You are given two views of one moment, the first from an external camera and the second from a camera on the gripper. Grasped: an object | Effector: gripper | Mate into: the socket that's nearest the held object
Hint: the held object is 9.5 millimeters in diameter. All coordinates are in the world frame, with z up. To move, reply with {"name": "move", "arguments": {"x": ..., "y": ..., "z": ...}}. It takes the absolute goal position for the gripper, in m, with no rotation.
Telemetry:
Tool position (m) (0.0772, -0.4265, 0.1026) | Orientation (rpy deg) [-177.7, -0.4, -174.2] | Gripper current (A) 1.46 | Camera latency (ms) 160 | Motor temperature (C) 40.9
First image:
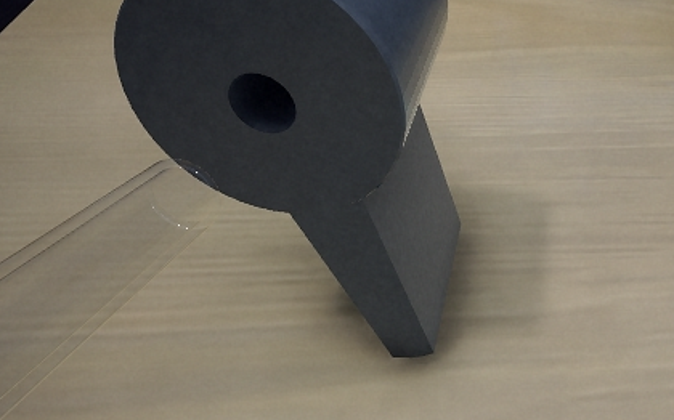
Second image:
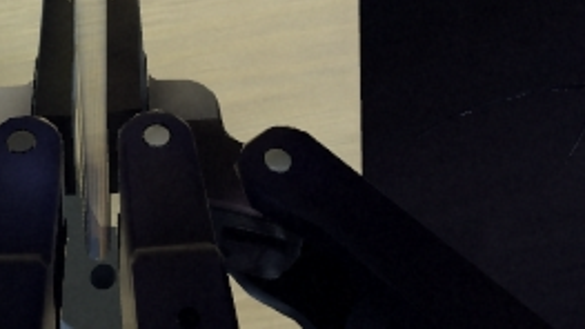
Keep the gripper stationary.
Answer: {"name": "move", "arguments": {"x": 0.0772, "y": -0.4265, "z": 0.1026}}
